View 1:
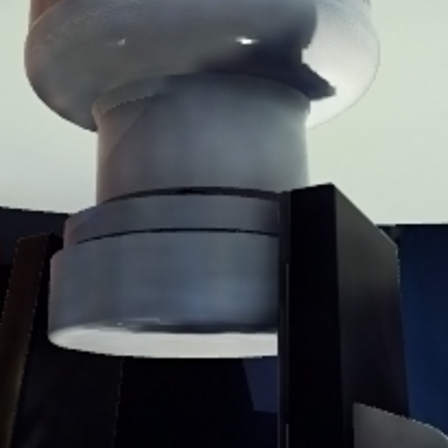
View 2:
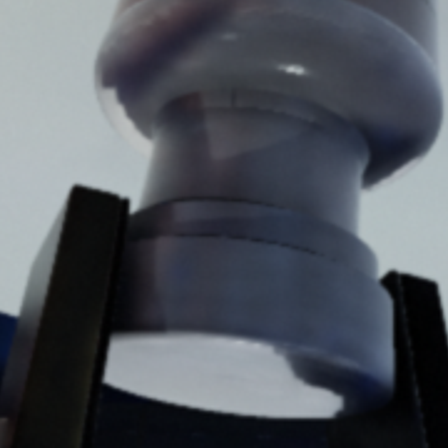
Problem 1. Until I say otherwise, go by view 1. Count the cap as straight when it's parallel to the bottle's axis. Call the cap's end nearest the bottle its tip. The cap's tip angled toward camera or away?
away
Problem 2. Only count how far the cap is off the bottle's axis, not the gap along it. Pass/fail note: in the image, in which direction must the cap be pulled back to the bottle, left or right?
Right
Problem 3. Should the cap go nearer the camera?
No
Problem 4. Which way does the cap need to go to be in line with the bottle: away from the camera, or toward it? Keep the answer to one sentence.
It needs to go away from the camera.
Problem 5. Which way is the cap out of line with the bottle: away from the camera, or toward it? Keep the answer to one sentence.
It is out of line toward the camera.
